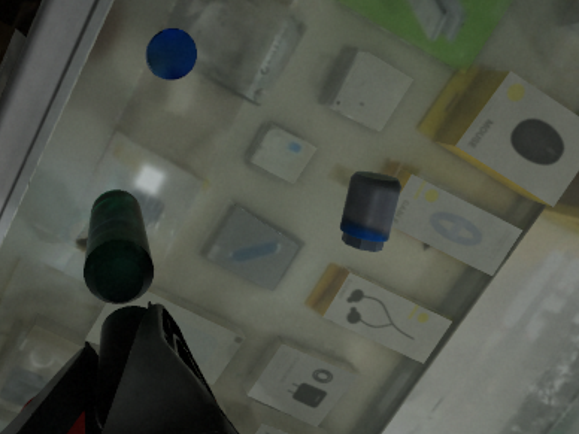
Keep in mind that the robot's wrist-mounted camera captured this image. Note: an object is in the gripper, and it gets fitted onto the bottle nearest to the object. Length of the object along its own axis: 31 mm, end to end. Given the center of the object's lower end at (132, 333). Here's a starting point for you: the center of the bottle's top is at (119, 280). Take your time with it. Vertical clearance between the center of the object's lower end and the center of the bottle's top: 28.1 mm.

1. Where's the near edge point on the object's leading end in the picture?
(131, 305)

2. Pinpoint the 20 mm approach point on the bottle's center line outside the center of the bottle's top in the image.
(120, 309)

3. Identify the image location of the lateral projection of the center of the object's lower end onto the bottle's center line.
(121, 323)

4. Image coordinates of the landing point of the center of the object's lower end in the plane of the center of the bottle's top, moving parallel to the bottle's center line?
(128, 289)

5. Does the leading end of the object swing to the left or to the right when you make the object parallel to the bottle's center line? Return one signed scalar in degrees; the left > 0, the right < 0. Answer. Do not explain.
2

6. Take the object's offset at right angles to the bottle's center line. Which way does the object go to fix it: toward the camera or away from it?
Toward the camera, 4 mm.
